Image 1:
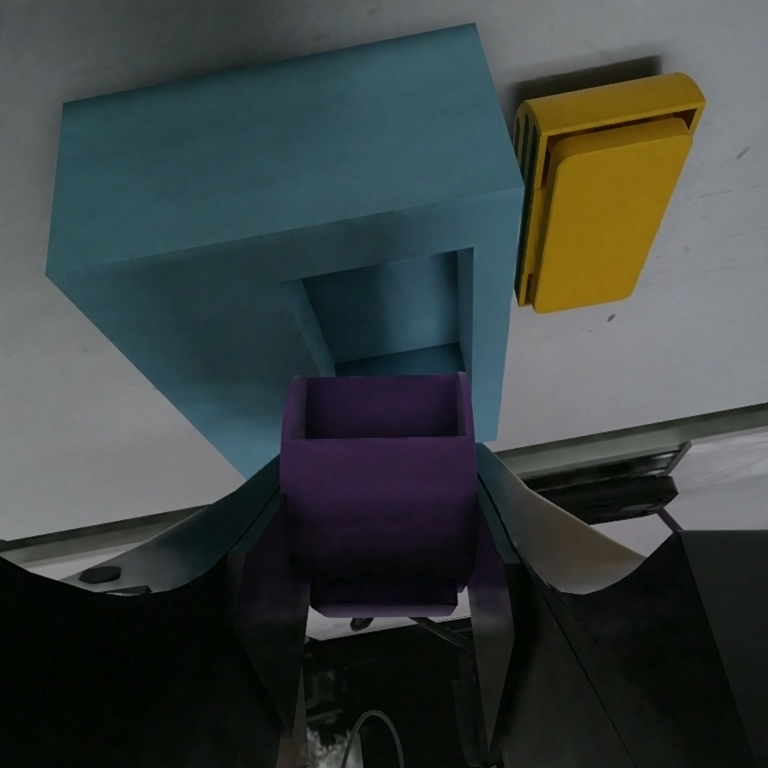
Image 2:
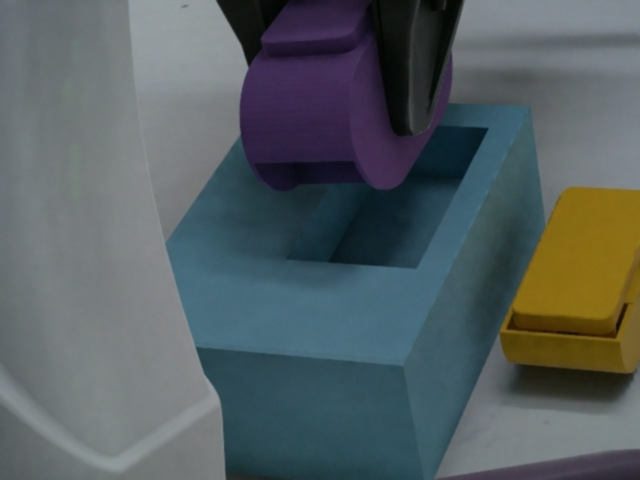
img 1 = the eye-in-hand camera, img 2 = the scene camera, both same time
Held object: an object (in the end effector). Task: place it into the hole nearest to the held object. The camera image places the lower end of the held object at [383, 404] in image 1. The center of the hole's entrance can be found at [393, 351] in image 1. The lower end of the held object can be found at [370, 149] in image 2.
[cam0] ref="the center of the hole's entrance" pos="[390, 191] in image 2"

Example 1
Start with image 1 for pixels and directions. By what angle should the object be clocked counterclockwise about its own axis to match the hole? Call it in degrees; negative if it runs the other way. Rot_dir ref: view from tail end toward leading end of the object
4
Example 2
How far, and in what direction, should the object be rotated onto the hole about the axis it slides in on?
4 degrees counterclockwise
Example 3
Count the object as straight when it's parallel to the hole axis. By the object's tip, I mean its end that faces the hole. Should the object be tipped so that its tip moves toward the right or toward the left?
Its tip should move toward the left.
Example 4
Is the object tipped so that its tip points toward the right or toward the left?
Its tip points toward the right.
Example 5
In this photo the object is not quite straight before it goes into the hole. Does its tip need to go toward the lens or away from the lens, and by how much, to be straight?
Away from the lens, 3°
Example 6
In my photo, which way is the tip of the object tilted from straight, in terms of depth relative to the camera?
Toward the camera
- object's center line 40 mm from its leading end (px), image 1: [385, 596]
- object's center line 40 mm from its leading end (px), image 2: [325, 21]
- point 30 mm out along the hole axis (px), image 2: [374, 95]
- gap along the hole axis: 12.8 mm
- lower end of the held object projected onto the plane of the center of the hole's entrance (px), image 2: [377, 189]
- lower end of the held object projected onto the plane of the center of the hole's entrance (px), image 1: [376, 353]
